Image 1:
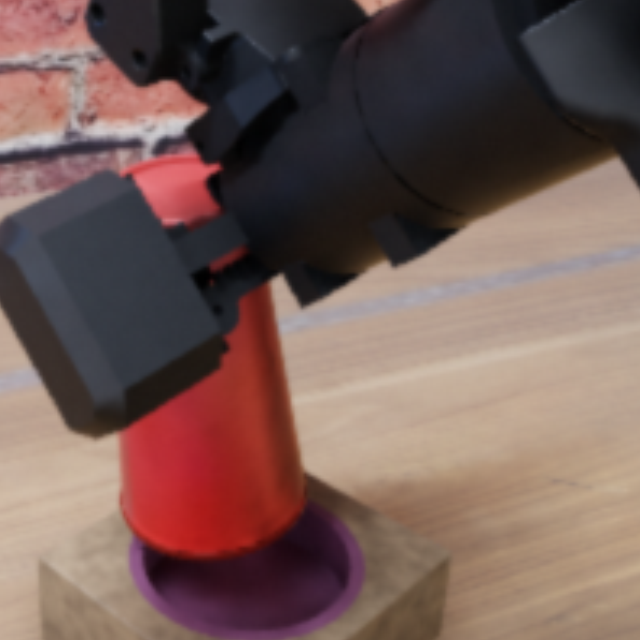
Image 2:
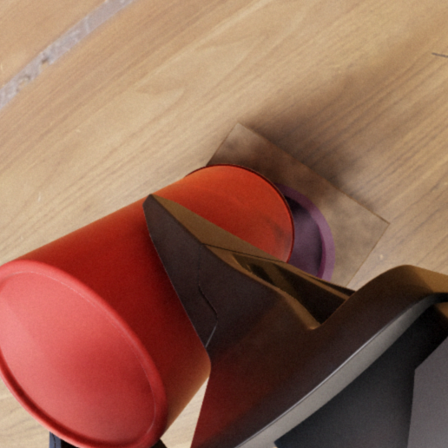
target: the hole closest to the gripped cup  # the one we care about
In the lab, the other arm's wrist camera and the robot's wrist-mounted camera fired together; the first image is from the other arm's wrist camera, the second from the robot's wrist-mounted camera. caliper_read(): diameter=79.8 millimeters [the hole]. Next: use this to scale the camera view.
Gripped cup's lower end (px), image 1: (213, 492)
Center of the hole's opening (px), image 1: (246, 556)
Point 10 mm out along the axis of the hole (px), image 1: (247, 535)
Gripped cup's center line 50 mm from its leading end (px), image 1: (201, 392)
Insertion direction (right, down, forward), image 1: [-0.02, 0.91, 0.41]
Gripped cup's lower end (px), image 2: (225, 231)
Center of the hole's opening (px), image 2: (256, 257)
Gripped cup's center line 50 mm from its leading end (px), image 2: (194, 259)
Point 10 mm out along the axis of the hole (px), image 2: (255, 261)
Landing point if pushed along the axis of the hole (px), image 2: (229, 228)
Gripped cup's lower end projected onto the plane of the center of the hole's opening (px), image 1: (212, 523)
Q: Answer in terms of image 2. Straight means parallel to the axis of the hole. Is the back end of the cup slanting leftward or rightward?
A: It slants leftward.
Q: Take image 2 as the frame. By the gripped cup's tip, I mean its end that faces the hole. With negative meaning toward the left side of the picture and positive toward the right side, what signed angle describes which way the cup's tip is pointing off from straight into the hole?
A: +6.0°
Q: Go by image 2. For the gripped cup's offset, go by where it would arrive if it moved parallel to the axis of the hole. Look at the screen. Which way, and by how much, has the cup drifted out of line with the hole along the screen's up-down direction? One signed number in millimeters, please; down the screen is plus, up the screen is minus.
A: -17.3 mm
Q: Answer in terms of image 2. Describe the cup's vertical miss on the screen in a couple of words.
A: Too far up
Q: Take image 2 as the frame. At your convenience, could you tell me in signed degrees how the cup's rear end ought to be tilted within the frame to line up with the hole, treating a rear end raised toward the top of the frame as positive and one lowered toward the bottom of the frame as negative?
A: +6.5°
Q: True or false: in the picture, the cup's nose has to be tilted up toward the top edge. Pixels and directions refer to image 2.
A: False
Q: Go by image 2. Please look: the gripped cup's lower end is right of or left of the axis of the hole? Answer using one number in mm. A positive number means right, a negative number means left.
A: -15.6
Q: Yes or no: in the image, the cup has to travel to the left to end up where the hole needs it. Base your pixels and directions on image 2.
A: No
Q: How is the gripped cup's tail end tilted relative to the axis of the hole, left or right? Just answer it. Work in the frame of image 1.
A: Left
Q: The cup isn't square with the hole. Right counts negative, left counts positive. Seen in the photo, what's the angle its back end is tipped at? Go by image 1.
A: 6.6°
